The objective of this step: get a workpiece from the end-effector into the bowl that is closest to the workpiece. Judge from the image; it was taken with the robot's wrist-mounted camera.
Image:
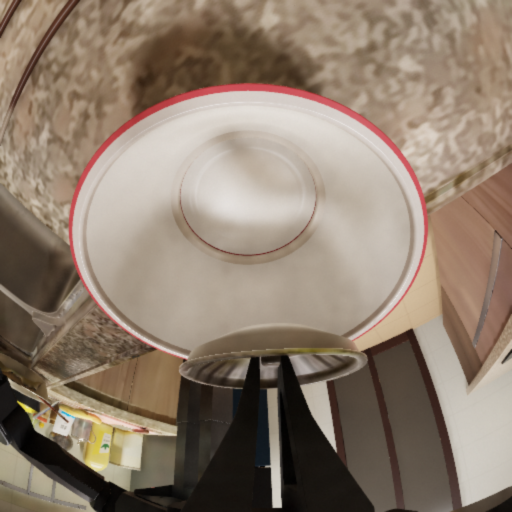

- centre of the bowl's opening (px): (248, 289)
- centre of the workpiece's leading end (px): (272, 341)
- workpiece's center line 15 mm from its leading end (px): (273, 371)
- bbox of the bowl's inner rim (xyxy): [86, 104, 414, 359]
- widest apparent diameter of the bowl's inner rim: 329 px
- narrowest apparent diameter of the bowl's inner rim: 253 px
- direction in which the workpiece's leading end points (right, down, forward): [-0.02, -0.79, 0.61]
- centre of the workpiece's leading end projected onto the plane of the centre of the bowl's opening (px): (270, 322)
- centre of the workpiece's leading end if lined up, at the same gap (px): (249, 310)

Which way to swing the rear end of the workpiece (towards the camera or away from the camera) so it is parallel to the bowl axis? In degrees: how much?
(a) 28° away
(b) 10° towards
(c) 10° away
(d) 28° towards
b

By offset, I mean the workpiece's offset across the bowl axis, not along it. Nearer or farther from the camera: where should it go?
nearer

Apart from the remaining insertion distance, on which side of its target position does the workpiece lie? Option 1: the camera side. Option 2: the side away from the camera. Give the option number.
2
